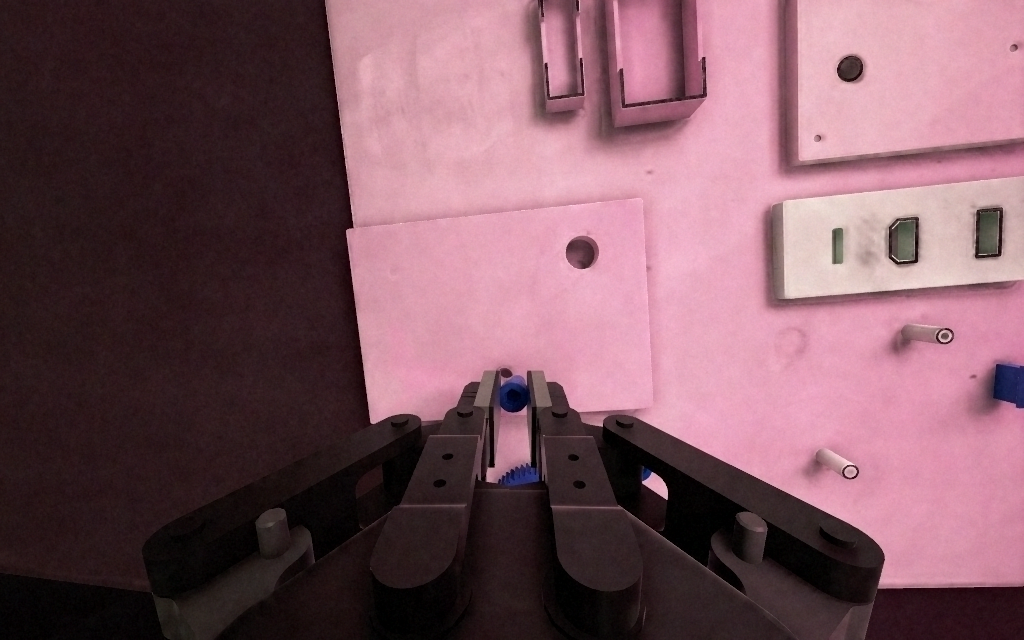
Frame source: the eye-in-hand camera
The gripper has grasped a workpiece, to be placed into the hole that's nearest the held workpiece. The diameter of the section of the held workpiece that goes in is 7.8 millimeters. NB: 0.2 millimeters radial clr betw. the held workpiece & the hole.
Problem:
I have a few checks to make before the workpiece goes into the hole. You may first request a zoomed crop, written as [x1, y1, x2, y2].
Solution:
[480, 320, 580, 420]
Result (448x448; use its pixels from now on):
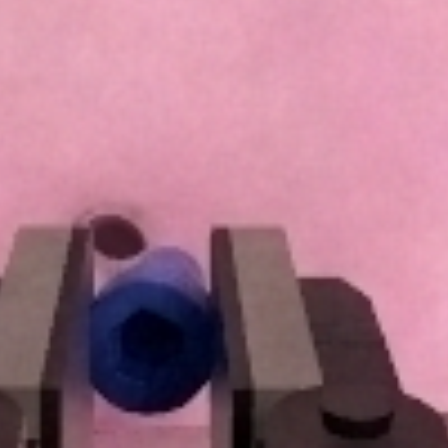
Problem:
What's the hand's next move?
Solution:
Tilt the workpiece's tail end 2.6° to the far side, pivoting on its leading end. Move the workpiece 7.2 mm left and 3.0 mm to the far side. Then push it straight in.
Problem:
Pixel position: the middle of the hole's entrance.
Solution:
(109, 252)
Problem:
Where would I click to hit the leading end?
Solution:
(168, 282)
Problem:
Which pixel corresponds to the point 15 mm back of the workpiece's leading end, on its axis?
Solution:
(157, 317)
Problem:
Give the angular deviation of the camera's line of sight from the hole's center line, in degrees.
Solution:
15.6
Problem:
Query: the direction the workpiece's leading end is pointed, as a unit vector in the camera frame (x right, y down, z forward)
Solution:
[0.09, -0.05, 0.99]
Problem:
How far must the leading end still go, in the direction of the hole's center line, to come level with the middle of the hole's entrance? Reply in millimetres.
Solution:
14.9 mm
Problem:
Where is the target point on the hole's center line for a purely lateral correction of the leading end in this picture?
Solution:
(95, 288)
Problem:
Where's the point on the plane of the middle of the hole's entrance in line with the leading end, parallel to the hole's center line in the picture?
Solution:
(177, 247)
